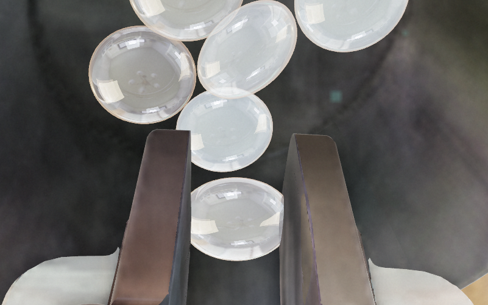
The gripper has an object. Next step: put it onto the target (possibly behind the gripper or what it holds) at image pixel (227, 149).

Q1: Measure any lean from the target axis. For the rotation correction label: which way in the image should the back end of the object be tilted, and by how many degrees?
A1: Right, 7.8°
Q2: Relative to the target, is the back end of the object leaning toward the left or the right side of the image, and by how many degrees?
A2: Toward the left side, 7.8 degrees
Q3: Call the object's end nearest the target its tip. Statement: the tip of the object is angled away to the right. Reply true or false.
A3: true
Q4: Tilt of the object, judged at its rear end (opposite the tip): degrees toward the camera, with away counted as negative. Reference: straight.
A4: -7.4°
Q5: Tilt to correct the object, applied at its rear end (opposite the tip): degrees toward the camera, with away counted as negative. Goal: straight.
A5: 7.4°
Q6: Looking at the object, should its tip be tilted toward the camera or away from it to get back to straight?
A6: away
